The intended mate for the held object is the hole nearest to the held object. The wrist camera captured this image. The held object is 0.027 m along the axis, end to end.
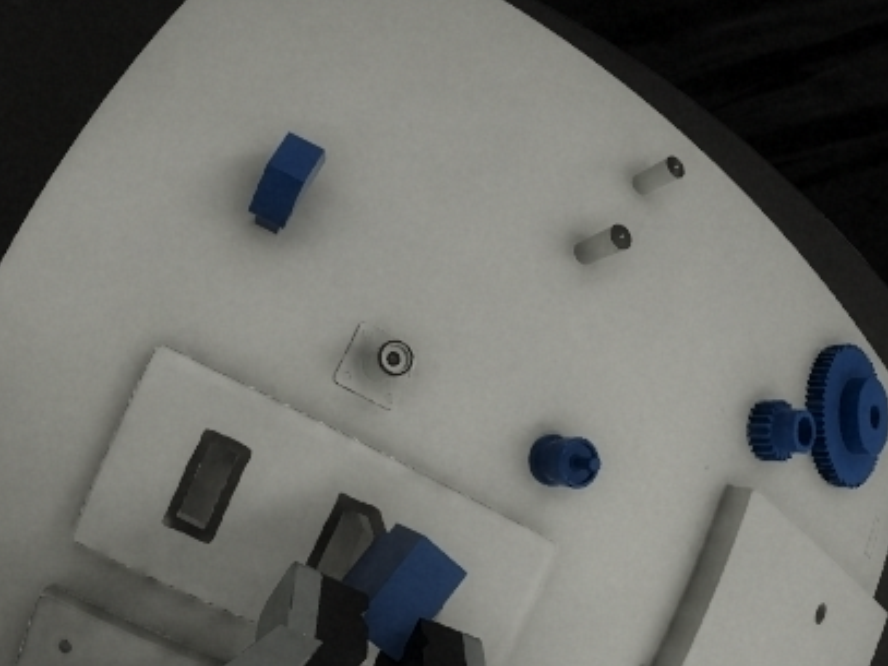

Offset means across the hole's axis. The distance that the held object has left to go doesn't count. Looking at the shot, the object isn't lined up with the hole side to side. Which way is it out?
Right
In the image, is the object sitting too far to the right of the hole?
Yes
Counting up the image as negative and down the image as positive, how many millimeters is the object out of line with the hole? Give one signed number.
+2.6 mm
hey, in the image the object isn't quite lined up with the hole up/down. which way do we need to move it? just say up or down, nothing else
up
